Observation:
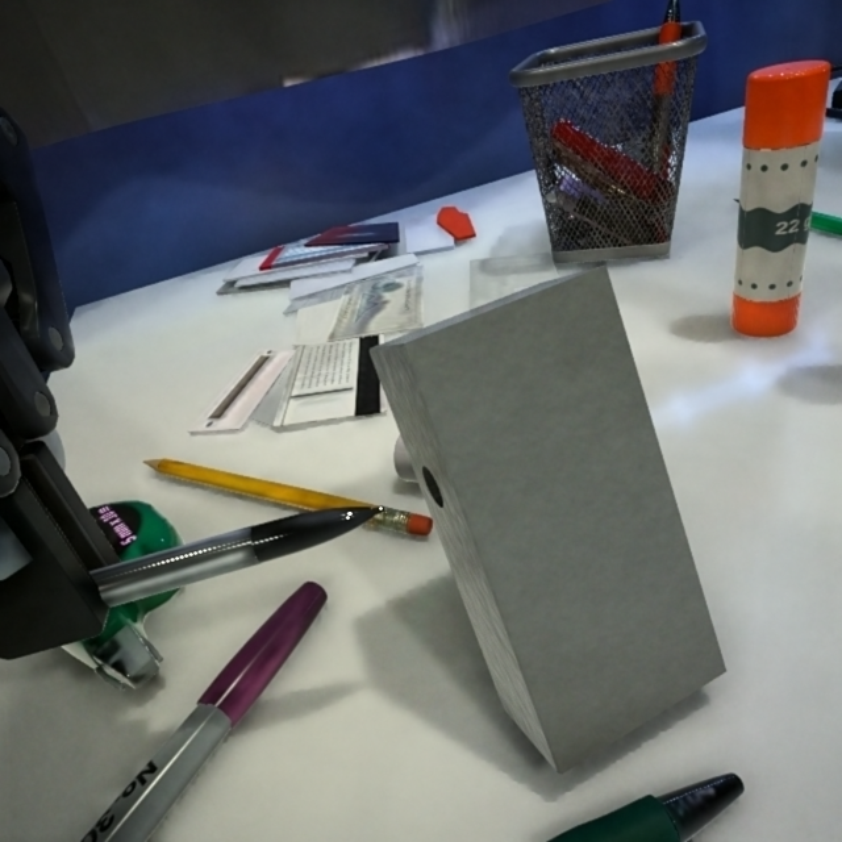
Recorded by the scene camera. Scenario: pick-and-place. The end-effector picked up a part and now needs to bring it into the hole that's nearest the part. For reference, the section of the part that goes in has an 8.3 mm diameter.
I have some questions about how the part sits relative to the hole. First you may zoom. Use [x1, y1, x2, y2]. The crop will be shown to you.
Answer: [220, 390, 500, 670]
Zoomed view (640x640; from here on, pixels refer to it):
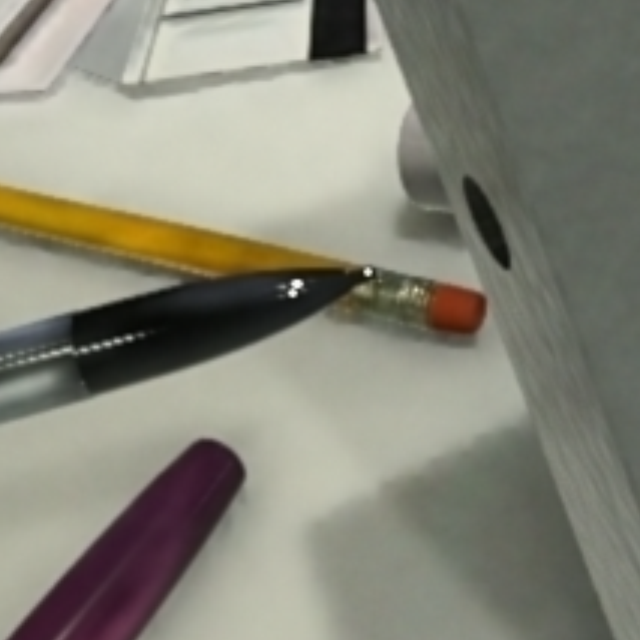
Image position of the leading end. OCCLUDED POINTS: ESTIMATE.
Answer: (376, 272)
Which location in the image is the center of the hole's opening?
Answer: (486, 222)
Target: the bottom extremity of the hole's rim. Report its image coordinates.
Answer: (508, 270)
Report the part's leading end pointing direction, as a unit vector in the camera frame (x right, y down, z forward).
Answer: [0.96, -0.26, 0.04]
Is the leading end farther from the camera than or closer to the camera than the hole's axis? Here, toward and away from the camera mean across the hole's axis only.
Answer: Farther
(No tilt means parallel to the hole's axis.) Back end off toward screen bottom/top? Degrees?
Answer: Toward screen top, 8.9°
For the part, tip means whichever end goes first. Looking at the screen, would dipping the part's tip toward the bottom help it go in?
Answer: No
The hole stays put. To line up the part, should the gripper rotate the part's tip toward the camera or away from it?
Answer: Rotate the tip 11.3° away from the camera.
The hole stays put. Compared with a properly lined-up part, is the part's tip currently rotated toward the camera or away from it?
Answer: The tip is rotated 11.3° toward the camera.
